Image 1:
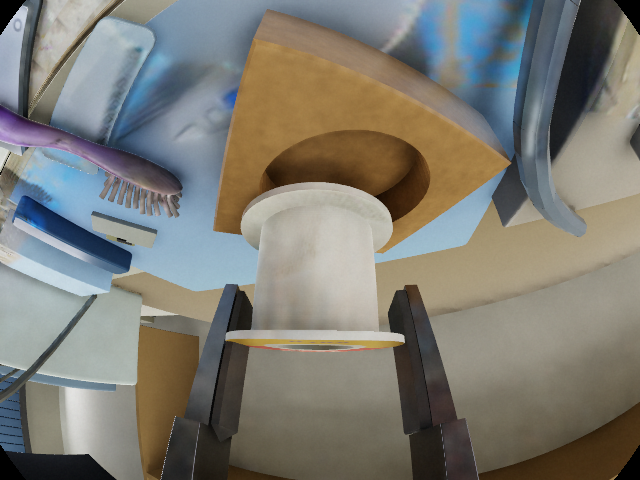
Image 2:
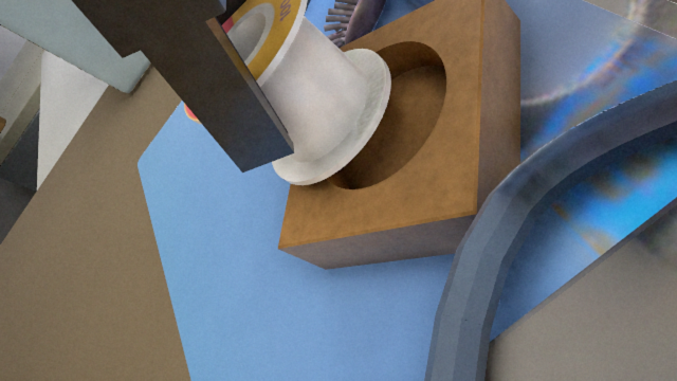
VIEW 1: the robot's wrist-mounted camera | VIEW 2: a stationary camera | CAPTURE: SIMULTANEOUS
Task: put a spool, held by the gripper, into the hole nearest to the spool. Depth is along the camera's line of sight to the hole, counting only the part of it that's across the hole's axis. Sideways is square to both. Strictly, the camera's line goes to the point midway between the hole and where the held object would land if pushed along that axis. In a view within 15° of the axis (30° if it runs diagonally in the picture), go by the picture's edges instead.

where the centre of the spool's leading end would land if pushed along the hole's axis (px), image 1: [316, 221]
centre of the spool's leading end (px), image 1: [316, 230]
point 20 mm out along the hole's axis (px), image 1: [354, 259]
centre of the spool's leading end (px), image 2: [329, 117]
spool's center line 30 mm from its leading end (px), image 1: [315, 320]
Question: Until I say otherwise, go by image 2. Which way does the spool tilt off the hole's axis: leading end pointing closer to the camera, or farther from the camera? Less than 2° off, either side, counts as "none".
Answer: closer
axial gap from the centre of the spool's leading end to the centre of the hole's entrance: 3.3 mm
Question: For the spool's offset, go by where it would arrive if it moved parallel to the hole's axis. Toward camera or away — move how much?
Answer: 14.3 mm toward the camera.
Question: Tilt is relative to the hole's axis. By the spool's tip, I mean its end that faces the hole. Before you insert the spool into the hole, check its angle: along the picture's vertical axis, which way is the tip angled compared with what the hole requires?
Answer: Down
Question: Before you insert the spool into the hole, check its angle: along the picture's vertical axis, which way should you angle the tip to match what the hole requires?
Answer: Up
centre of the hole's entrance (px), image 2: [375, 113]
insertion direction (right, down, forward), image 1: [-0.06, -0.90, 0.43]
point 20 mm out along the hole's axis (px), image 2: [330, 79]
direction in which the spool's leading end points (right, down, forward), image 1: [0.01, -0.89, 0.46]
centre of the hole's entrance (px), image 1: [346, 195]
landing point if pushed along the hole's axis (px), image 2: [336, 121]
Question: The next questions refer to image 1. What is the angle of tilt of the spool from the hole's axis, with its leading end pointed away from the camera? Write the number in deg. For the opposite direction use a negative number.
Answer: +2
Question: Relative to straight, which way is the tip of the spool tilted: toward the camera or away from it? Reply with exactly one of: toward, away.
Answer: away
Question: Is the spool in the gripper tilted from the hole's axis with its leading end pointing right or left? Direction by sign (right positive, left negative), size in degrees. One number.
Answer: +4
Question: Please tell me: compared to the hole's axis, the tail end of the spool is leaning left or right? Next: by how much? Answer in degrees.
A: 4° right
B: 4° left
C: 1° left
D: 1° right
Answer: B
